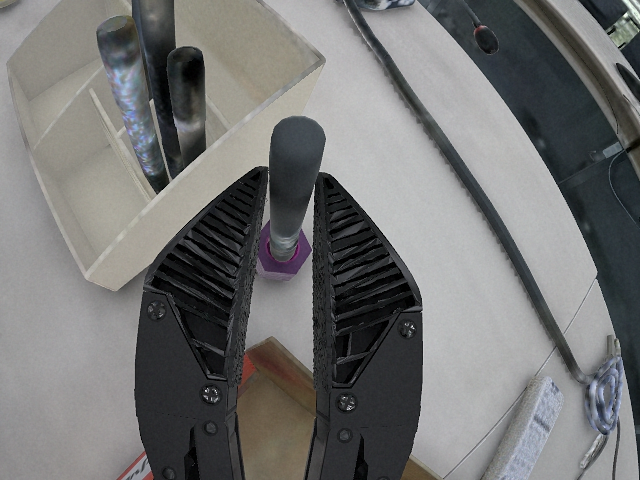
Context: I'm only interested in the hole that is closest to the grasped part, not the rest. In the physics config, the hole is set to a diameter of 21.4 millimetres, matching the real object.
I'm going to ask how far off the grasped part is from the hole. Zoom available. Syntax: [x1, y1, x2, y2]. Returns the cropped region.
[230, 190, 330, 290]
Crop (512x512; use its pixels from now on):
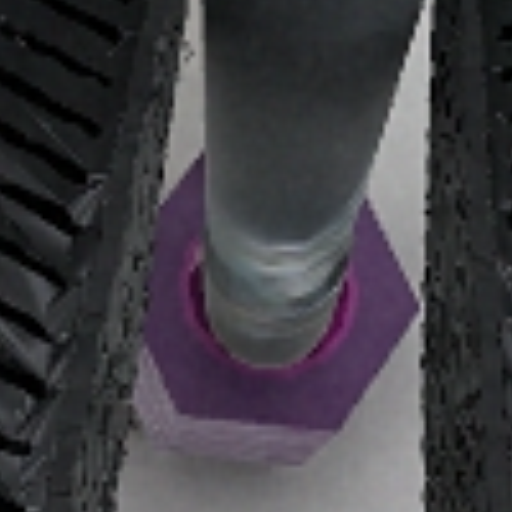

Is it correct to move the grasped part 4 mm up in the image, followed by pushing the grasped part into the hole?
No. Swing the grasped part's top 8° right and 4° up in the image, pivoting on its leading end. Then make that move, and push it straight in.

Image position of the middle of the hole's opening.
[269, 288]

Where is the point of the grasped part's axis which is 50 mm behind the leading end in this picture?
[280, 216]

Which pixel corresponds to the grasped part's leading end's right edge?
[323, 318]

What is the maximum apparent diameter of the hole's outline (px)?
164 px

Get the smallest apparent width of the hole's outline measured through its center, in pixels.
152 px

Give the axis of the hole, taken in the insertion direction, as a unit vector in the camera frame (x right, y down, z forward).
[-0.28, 0.29, 0.92]

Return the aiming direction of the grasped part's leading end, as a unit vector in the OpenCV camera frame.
[-0.14, 0.23, 0.96]

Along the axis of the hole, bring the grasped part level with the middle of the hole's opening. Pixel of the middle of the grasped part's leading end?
[265, 318]

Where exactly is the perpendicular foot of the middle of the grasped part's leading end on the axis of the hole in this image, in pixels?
[271, 285]
